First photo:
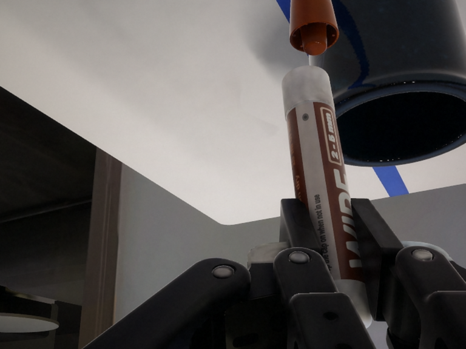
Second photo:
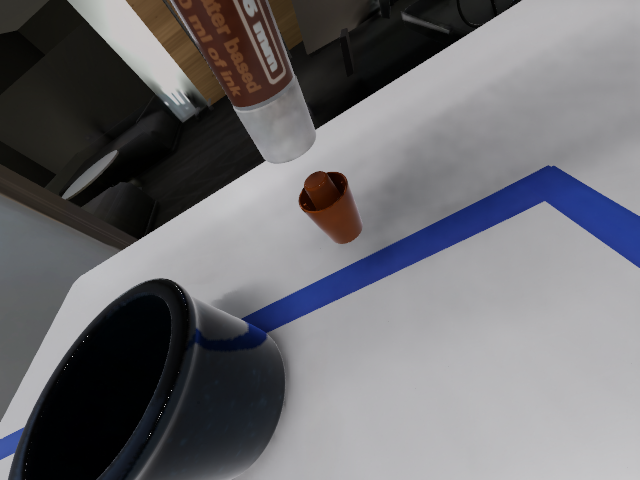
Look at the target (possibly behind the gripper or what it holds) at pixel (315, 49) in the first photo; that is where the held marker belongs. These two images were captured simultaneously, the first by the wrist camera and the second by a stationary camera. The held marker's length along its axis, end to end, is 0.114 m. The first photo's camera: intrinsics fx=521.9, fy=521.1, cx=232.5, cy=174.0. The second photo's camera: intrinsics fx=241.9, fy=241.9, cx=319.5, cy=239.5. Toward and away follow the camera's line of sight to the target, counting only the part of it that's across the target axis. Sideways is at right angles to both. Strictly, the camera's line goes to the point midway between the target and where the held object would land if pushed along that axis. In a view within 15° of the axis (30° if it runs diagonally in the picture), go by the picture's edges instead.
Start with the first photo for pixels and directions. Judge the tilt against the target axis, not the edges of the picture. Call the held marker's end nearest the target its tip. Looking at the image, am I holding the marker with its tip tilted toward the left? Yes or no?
Yes

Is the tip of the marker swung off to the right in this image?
No.

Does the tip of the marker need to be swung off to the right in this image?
Yes.

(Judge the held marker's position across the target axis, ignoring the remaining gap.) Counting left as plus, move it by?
-5.0 mm

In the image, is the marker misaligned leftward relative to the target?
Yes

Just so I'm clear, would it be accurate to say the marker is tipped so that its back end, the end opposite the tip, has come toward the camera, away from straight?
Yes

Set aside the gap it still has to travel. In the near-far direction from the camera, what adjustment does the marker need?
Move it nearer the camera.
